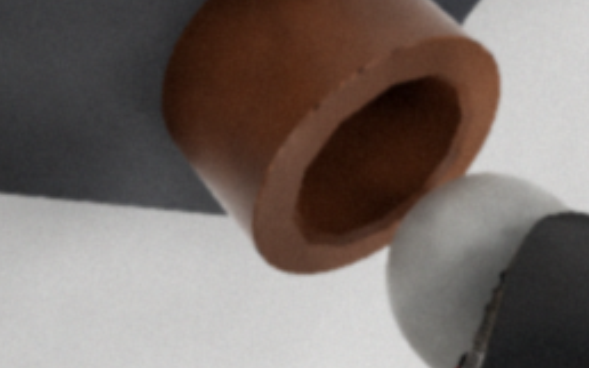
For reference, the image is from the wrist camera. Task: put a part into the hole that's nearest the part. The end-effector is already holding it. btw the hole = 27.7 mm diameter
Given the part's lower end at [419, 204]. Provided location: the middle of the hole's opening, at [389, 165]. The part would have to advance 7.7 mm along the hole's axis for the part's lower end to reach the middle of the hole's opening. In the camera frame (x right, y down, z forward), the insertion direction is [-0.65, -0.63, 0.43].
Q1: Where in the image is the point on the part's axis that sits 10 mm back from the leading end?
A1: [470, 257]
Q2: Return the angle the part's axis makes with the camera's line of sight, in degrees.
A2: 74
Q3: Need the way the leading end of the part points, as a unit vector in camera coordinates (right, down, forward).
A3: [-0.70, -0.67, 0.27]
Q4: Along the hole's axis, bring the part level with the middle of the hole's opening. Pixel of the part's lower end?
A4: [385, 168]
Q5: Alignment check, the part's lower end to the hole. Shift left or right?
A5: right
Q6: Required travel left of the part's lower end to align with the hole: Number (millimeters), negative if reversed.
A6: -1
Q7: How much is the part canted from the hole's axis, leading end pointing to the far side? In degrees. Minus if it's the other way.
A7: -10
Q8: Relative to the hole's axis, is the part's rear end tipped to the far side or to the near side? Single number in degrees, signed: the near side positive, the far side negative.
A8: -10
